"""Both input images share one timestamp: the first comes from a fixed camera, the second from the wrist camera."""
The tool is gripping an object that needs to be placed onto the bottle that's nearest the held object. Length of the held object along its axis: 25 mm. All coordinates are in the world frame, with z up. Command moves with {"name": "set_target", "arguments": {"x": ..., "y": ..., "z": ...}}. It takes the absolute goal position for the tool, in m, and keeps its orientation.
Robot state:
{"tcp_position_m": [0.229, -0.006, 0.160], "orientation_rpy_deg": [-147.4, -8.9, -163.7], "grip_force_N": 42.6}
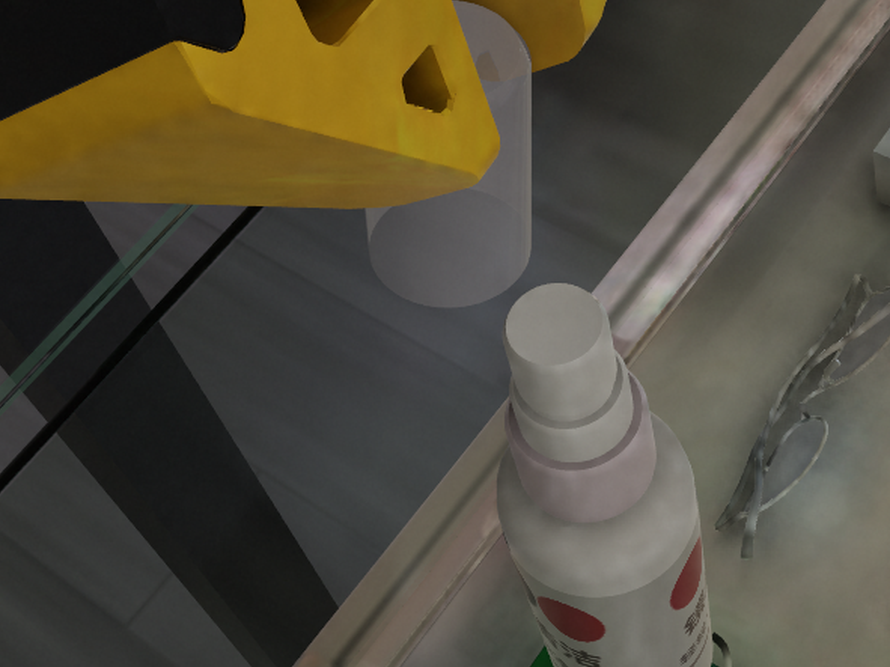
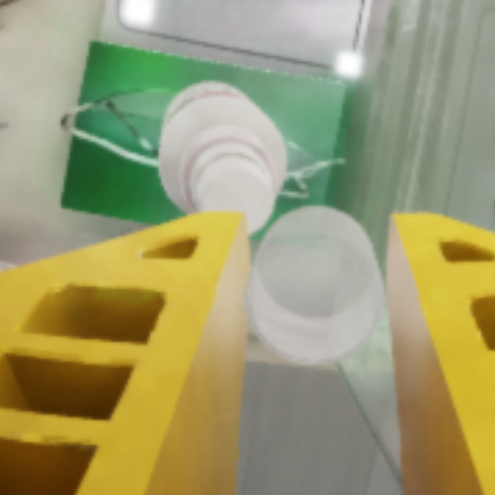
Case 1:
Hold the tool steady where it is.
{"name": "set_target", "arguments": {"x": 0.229, "y": -0.006, "z": 0.160}}

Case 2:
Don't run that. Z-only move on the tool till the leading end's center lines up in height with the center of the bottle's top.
{"name": "set_target", "arguments": {"x": 0.229, "y": -0.006, "z": 0.134}}
